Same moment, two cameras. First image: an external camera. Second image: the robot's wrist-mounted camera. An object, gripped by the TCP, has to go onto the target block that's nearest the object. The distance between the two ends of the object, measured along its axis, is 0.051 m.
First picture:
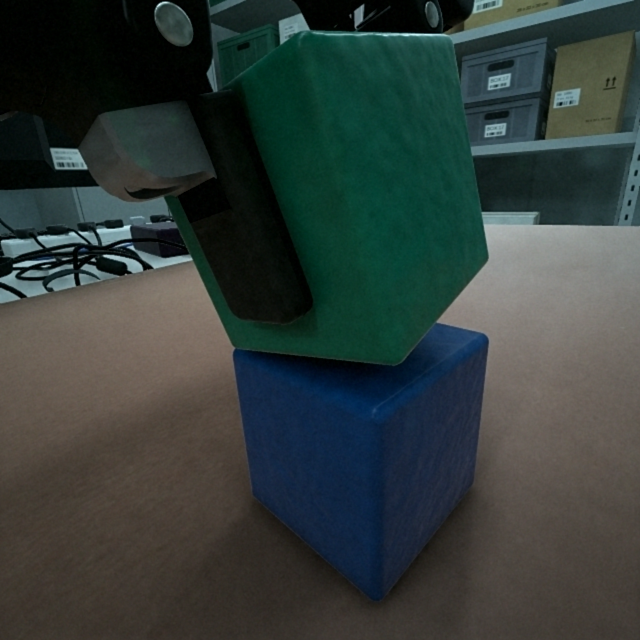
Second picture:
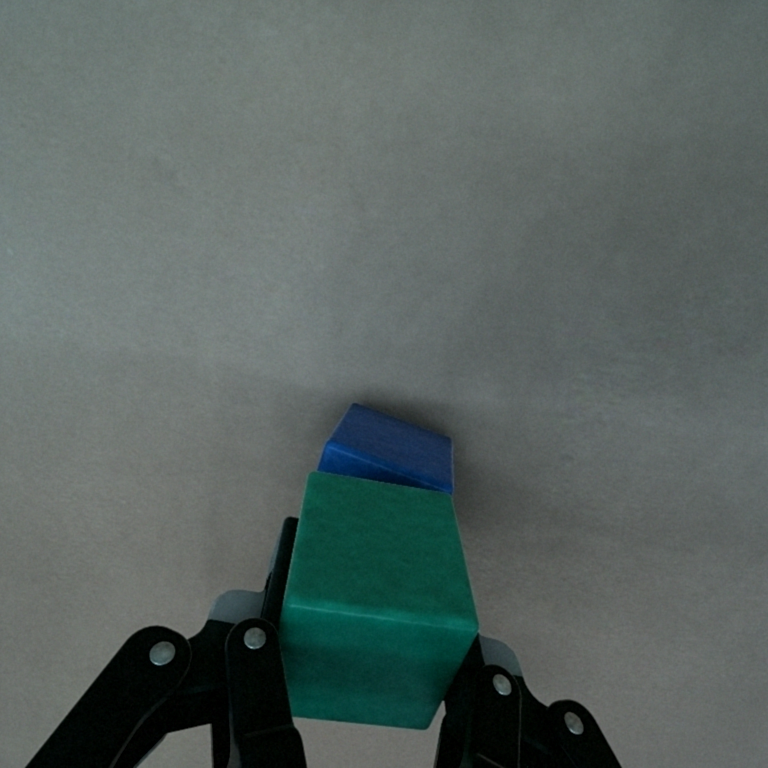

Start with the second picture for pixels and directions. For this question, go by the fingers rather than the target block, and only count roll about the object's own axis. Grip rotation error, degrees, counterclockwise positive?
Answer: +6°

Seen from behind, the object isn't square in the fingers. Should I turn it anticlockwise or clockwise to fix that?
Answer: clockwise

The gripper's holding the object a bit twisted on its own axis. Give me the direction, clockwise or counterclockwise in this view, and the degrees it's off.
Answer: Counterclockwise, 6°

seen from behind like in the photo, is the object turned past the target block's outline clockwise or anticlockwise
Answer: anticlockwise

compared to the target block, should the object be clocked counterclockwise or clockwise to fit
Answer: clockwise

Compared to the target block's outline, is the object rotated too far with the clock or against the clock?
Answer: against

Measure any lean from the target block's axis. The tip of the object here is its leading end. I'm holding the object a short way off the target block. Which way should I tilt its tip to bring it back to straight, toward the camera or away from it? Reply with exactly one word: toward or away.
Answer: away

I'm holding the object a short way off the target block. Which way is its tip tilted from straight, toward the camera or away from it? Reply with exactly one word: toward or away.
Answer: toward

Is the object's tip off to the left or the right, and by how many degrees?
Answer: The left, 11°

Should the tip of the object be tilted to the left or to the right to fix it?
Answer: The tip should be tilted to the right.
